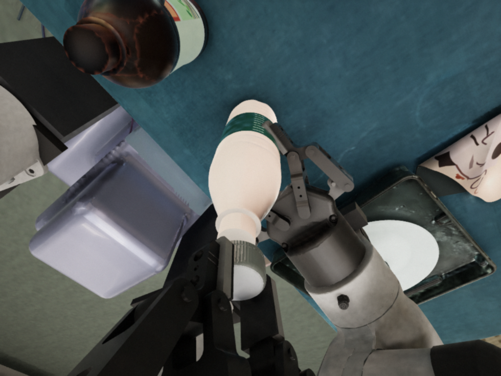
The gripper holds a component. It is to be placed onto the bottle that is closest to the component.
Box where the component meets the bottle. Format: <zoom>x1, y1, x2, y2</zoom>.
<zoom>170, 200, 270, 300</zoom>
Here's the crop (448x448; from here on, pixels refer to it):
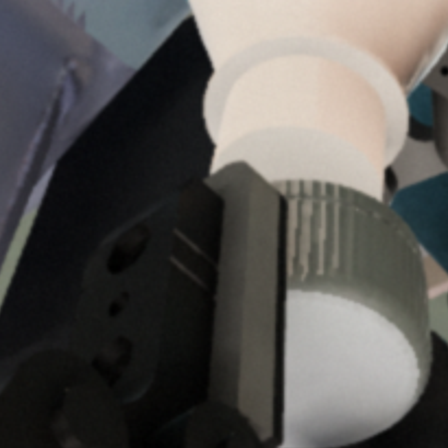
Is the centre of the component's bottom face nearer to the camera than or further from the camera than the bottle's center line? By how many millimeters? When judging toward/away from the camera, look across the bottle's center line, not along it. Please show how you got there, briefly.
Leading end at [302, 266], bottle at [295, 191]
Gap along the axis ≈ 14.8 mm
Pushed straight on, it lands at [313, 185]
Its miss has a component of 8.5 px nearer to the camera
Scale that way ≈ 4.95 px/mm
Offset = 8.5 / 4.95 = 1.7 mm
=> 1.7 mm nearer
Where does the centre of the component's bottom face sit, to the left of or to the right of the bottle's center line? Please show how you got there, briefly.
Leading end at [302, 266], bottle at [295, 191]
Gap along the axis ≈ 14.8 mm
Pushed straight on, it lands at [313, 185]
Its miss has a component of 17.0 px to the right
Scale that way ≈ 6.93 px/mm
Offset = 17.0 / 6.93 = 2.5 mm
=> right
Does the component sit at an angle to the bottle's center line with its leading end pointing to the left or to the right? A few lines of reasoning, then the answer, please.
Leading end at [302, 266]
10 mm back along its center line: [298, 327]
If it were straight, that would be at [294, 328]
The difference has a component of 4.0 px to the right
At about 7.9 px/mm, that's 4.0 / 7.9 = 0.5 mm
Its tail end leans asin(0.5 / 10) = 3° that way, so its leading end points to the left
=> left
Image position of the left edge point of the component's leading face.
[181, 254]
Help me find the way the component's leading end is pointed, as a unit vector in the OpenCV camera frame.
[0.01, -0.54, 0.84]
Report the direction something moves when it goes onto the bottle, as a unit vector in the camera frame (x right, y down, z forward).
[0.06, -0.56, 0.83]
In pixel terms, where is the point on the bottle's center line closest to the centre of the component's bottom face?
[283, 272]
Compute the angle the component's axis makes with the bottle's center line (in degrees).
3
